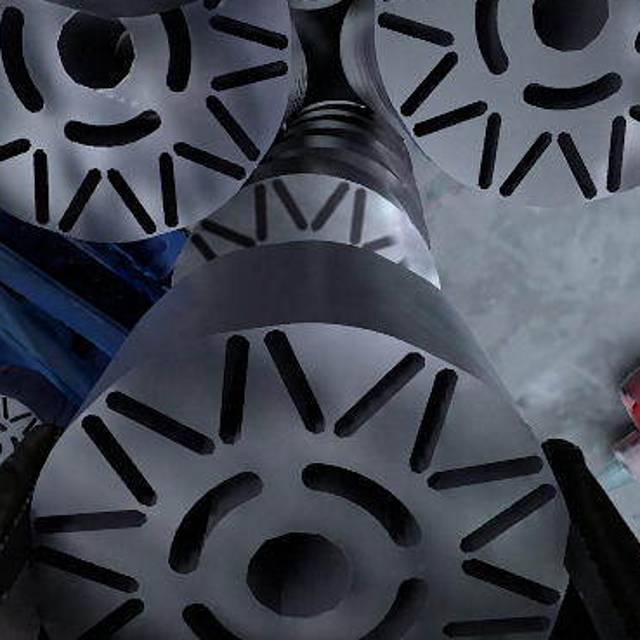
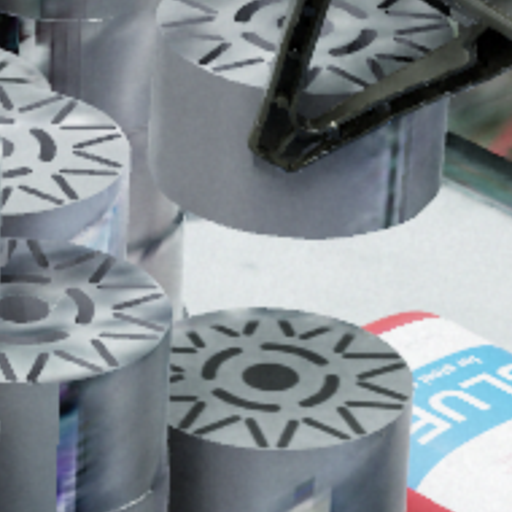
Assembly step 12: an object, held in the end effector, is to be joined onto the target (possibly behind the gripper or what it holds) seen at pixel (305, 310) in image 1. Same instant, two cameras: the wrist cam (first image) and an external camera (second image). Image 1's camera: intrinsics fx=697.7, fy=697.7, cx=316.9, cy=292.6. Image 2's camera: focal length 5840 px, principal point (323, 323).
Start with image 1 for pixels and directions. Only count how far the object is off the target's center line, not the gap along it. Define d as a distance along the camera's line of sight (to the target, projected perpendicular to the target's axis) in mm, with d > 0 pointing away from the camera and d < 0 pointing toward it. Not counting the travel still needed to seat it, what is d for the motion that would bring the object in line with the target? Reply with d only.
-3.4
